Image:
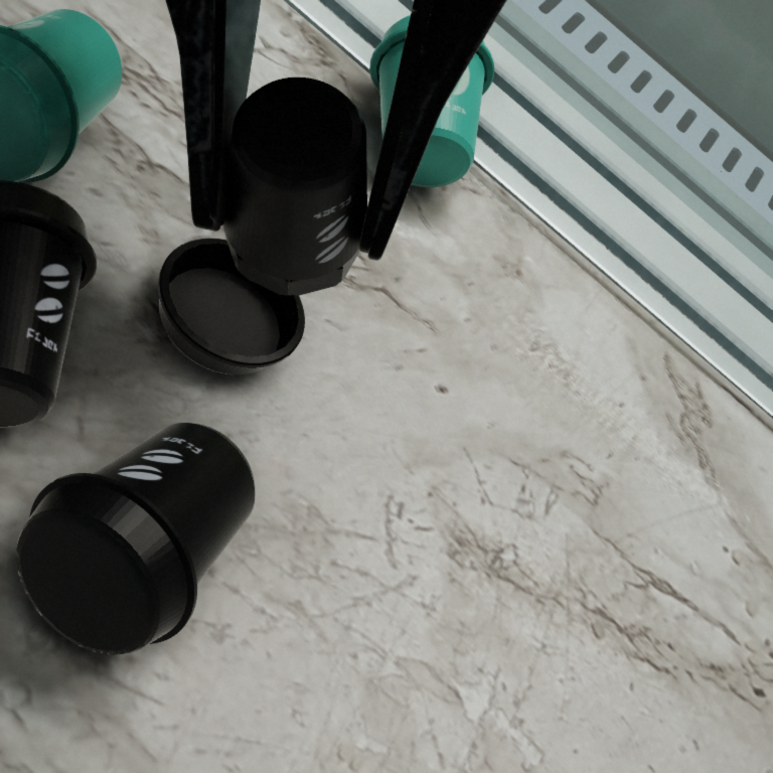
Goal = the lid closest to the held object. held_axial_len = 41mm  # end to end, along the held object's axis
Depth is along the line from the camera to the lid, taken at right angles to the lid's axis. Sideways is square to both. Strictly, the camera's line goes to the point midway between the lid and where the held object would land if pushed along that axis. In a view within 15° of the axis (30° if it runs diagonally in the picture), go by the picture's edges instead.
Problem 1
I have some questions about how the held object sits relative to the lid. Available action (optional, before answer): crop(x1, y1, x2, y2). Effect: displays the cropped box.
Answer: crop(80, 80, 470, 470)
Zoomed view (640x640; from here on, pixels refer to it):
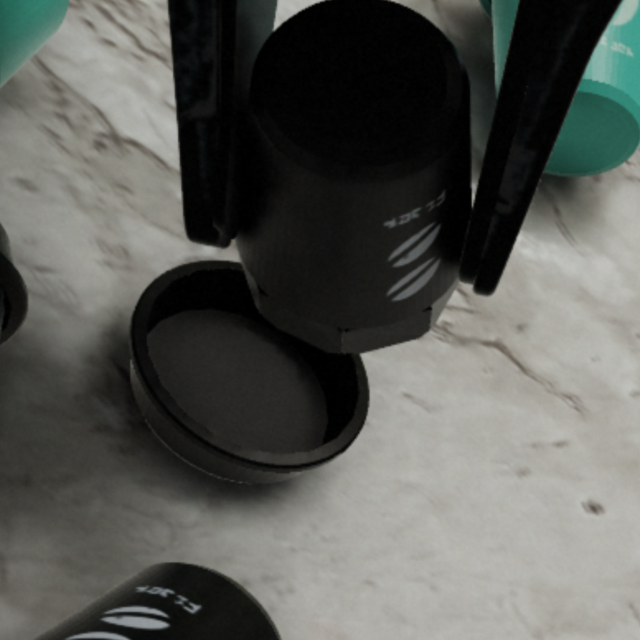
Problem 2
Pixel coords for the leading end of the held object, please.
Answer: [351, 255]
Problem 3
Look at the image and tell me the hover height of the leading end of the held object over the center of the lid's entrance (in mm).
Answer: 27.3 mm
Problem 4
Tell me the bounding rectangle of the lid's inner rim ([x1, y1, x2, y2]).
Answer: [148, 270, 357, 453]
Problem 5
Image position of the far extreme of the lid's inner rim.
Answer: [298, 293]
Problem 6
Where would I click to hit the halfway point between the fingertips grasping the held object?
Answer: [337, 260]
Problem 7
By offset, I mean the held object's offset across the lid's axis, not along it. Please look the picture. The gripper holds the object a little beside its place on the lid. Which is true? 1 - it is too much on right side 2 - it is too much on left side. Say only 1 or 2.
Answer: 1
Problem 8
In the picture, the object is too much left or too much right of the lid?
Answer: Too much right
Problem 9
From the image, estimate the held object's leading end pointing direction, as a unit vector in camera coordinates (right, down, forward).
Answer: [-0.09, 0.39, 0.92]
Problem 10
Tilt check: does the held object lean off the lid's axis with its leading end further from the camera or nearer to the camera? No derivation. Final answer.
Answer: further
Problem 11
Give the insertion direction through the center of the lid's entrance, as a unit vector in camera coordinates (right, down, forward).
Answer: [-0.46, 0.53, 0.71]
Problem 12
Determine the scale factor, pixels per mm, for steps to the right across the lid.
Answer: 7.1
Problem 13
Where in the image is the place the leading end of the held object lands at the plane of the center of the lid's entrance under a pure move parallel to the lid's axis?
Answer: [273, 373]
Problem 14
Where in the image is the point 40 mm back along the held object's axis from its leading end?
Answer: [361, 82]
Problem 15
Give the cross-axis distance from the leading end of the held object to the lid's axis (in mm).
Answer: 3.3 mm
